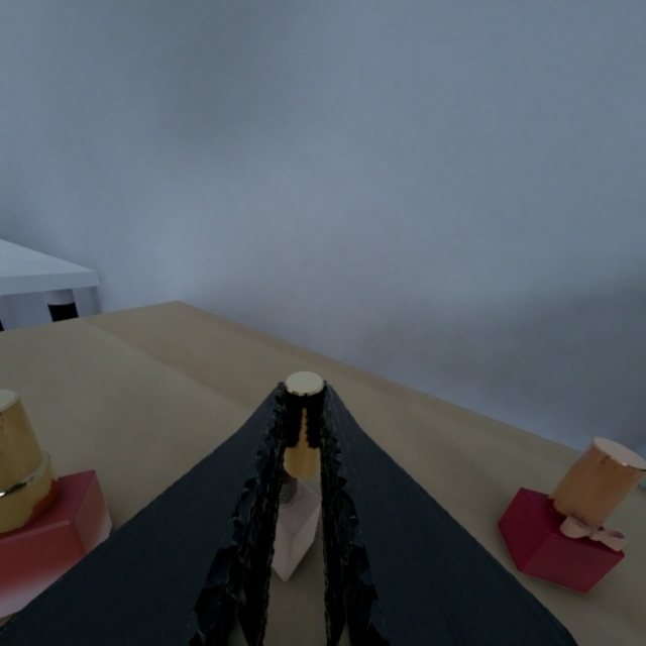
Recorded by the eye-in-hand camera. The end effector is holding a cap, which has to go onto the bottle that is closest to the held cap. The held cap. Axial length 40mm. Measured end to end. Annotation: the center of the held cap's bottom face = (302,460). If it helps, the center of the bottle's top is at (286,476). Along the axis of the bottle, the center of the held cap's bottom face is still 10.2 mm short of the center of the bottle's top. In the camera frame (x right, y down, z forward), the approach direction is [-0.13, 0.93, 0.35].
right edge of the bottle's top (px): (297,477)
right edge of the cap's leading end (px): (321,460)
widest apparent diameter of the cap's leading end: 38 px
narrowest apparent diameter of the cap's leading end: 34 px
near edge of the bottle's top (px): (284,488)
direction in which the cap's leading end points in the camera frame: [-0.04, 0.93, 0.35]
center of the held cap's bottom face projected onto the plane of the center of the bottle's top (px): (300,476)

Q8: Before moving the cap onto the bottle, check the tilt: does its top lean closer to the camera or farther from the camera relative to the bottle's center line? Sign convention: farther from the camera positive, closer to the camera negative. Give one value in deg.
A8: 0

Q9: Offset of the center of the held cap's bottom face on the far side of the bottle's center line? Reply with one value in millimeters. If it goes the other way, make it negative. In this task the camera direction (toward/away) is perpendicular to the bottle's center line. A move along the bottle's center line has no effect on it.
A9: 0.5
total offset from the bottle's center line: 6.3 mm
